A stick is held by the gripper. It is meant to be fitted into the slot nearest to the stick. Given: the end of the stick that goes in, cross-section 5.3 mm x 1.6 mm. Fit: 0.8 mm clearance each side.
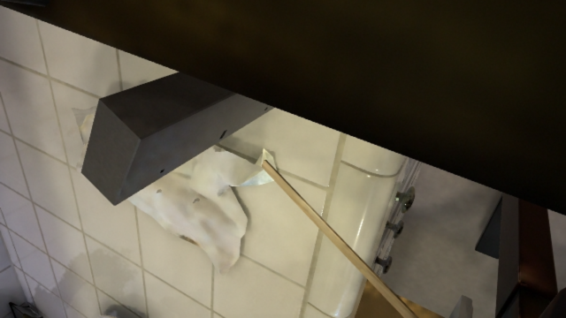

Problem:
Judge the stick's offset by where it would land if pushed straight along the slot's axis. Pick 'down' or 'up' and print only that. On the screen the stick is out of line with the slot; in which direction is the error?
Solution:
up
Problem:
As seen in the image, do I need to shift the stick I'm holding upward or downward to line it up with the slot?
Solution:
downward
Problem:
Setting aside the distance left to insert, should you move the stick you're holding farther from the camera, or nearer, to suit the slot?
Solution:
Farther
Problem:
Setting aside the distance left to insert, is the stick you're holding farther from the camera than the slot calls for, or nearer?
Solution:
Nearer
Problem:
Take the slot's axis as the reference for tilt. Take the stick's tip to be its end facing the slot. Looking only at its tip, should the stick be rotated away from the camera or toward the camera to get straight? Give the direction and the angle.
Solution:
Toward the camera, 18°
